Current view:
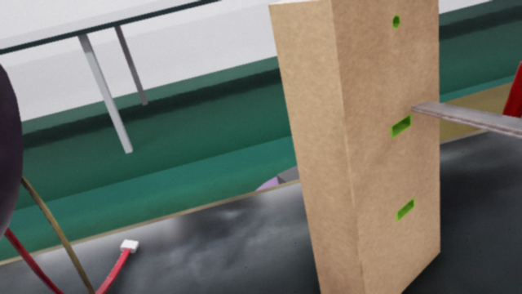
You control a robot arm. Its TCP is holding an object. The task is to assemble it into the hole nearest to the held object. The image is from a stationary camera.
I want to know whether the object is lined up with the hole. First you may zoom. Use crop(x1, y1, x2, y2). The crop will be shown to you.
crop(302, 0, 522, 220)
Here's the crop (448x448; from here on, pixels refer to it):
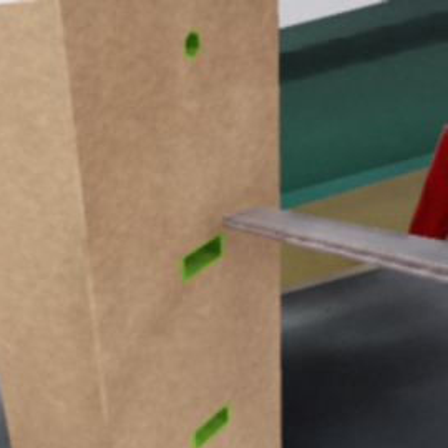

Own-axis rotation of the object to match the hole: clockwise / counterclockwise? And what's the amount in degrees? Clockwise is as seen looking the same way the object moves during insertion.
Counterclockwise, 9 degrees

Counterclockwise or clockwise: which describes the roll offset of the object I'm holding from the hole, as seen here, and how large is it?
Clockwise, 9°.

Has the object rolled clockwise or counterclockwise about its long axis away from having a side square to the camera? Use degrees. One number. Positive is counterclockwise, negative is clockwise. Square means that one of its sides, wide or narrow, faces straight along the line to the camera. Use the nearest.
19

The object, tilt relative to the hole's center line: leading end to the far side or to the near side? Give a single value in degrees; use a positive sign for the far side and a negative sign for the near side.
10

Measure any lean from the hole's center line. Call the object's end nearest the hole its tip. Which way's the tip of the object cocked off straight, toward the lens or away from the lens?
Away

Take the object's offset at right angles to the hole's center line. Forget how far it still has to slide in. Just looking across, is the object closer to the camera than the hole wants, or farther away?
farther away

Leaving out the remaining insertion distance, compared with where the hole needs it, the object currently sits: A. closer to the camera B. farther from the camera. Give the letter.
B

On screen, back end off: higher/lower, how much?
Lower, 4°

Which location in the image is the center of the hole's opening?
(202, 256)

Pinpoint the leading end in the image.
(240, 216)

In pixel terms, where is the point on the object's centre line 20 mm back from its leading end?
(360, 242)

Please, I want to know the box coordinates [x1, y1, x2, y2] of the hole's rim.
[183, 234, 220, 279]

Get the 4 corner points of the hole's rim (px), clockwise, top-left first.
(183, 258), (220, 234), (220, 255), (185, 279)

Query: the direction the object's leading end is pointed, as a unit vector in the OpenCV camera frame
[-0.47, -0.27, 0.84]

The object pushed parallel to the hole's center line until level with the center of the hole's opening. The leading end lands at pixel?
(215, 212)

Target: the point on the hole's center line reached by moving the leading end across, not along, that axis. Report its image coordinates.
(227, 261)

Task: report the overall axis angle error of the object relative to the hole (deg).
11 degrees
